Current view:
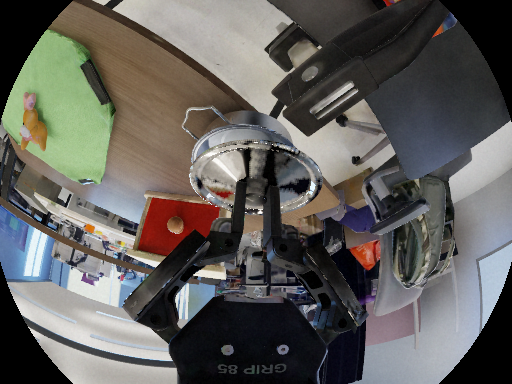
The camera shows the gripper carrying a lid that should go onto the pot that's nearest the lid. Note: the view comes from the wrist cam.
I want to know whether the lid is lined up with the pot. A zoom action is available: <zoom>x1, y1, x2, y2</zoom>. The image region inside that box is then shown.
<zoom>200, 20, 430, 250</zoom>
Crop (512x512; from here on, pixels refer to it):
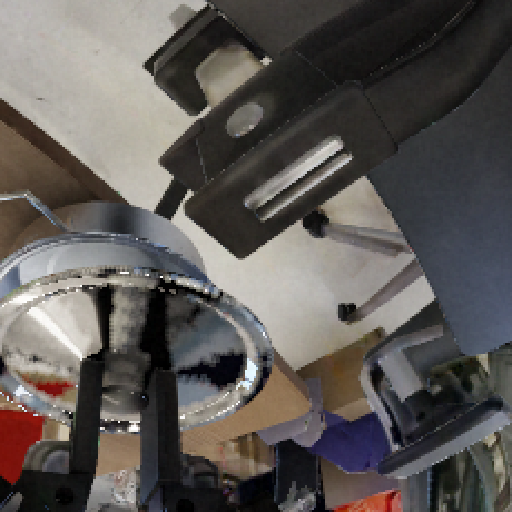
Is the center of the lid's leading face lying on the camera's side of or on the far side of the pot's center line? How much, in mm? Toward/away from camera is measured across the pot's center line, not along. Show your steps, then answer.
Leading end at [123, 368], pot at [100, 330]
Gap along the axis ≈ 26.8 mm
Pushed straight on, it lands at [127, 309]
Its miss has a component of 23.7 px towards the camera
Scale that way ≈ 1.65 px/mm
Offset = 23.7 / 1.65 = 14.4 mm
Final answer: Camera's side, 14.4 mm
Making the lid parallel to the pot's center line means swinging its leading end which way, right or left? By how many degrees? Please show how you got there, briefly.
Leading end at [123, 368]
10 mm back along its center line: [122, 394]
If it were straight, that would be at [122, 394]
The difference has a component of 0.1 px left
At about 3.07 px/mm, that's 0.1 / 3.07 = 0.0 mm
Its back end leans asin(0.0 / 10) = 0° that way
Final answer: 0°
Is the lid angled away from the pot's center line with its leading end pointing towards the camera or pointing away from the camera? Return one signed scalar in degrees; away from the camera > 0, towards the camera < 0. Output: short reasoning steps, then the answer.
If it were straight, the lid would be seen about 57° from end-on
It's seen about 58° from end-on
Its back end leans 58 - 57 = 1° away from the camera, so its leading end points towards the camera
Final answer: -1
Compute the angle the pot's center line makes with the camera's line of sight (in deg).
51°
